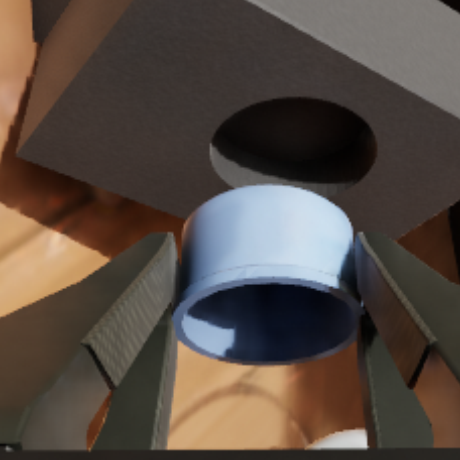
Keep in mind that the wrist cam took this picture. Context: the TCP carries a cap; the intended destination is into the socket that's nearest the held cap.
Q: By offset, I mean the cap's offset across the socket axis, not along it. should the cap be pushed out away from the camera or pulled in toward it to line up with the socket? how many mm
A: pushed out away from the camera, 3.6 mm

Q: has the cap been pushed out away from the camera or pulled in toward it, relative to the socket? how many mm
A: pulled in toward the camera, 3.6 mm

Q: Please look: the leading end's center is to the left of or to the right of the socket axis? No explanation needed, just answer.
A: Left

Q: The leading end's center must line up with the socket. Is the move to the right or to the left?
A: Right

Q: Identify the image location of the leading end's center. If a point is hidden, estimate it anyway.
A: (267, 229)

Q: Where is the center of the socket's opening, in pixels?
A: (293, 154)

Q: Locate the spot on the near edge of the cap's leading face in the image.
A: (265, 179)

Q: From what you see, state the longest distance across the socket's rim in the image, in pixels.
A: 168

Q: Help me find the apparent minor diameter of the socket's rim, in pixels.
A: 105

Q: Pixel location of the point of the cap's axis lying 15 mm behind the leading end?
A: (268, 299)

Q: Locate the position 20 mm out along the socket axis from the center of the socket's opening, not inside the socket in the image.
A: (295, 235)

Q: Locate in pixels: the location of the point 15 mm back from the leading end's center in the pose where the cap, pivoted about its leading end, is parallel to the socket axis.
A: (267, 300)

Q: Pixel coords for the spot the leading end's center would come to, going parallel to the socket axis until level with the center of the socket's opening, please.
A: (267, 143)
